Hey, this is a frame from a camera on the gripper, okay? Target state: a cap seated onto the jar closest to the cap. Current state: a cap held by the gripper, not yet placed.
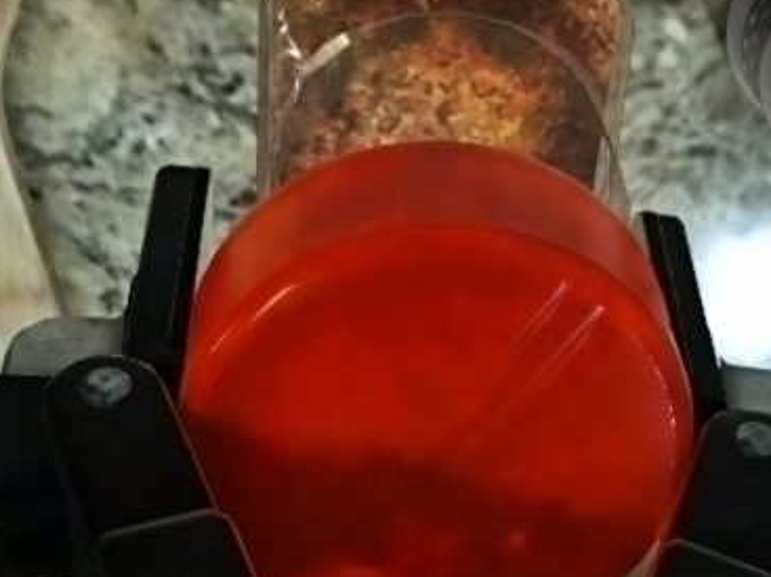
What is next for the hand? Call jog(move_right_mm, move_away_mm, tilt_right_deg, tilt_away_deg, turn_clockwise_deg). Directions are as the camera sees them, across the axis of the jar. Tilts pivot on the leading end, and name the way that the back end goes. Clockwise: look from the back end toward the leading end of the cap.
jog(4.1, -0.1, 0, -1, 0)
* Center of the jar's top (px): [452, 242]
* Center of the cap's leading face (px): [432, 360]
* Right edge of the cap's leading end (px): [667, 337]
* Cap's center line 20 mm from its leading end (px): [440, 457]
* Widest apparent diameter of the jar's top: 366 px
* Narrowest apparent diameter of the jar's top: 330 px
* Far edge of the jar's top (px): [467, 398]
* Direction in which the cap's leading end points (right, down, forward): [-0.13, -0.53, 0.84]
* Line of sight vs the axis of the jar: 26 degrees
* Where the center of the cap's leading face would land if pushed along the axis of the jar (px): [423, 246]
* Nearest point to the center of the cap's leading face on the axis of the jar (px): [466, 356]
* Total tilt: 1 degree
